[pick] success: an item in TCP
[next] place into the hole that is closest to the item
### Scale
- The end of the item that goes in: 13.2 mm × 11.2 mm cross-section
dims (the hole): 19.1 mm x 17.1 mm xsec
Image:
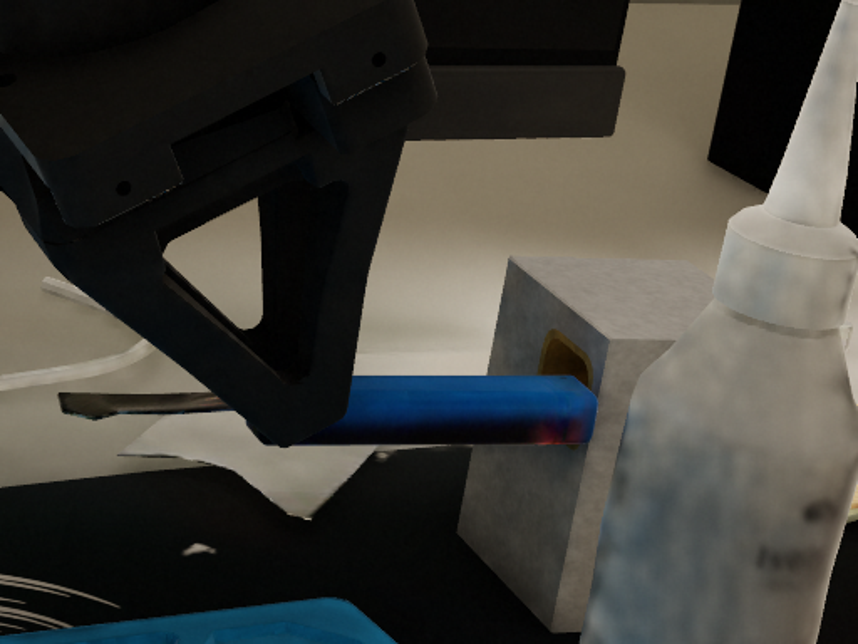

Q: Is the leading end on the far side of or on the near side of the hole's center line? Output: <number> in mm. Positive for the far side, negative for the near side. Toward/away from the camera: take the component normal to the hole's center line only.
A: -11.0

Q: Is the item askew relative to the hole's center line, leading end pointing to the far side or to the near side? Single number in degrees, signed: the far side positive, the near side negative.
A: 1

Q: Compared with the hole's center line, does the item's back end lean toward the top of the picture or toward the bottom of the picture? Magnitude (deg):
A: 0°

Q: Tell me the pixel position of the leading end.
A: (585, 409)

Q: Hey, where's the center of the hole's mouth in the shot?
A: (562, 387)

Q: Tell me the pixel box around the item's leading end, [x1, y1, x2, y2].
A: [567, 376, 603, 442]

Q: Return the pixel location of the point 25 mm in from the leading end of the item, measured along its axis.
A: (475, 409)

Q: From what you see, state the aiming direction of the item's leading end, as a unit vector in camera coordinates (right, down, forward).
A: [0.89, 0.01, 0.45]

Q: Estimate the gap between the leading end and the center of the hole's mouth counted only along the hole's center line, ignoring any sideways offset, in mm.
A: 0.7

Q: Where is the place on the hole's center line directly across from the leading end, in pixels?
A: (559, 387)

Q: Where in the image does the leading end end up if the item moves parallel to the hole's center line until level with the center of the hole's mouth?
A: (588, 409)
